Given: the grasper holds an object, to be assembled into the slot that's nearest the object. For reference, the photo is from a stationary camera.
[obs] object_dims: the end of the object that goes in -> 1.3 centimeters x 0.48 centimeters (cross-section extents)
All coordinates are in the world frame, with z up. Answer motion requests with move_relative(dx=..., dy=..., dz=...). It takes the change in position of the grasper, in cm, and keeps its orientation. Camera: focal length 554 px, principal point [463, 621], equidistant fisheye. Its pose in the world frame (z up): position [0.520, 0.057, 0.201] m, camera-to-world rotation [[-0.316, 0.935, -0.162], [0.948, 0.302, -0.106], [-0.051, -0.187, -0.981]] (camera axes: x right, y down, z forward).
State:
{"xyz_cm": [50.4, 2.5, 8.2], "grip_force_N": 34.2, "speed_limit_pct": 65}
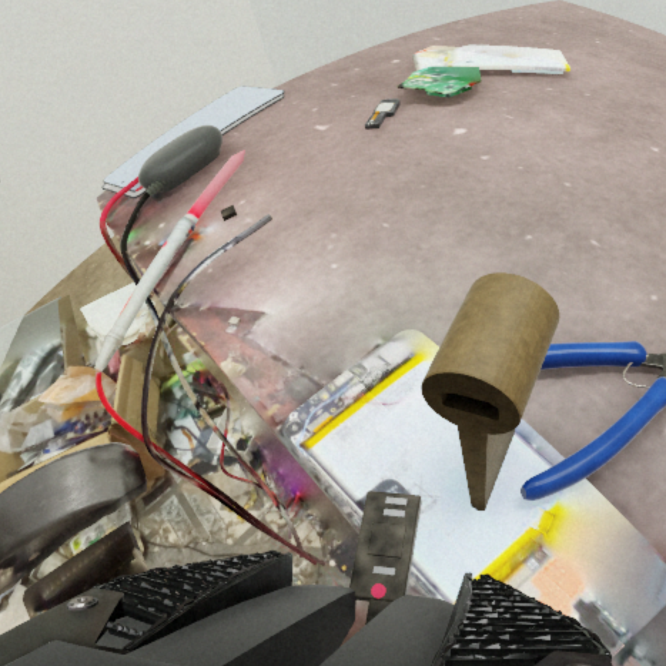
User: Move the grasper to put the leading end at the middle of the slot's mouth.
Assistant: move_relative(dx=-3.1, dy=0.9, dz=-0.3)
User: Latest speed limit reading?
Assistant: 65%
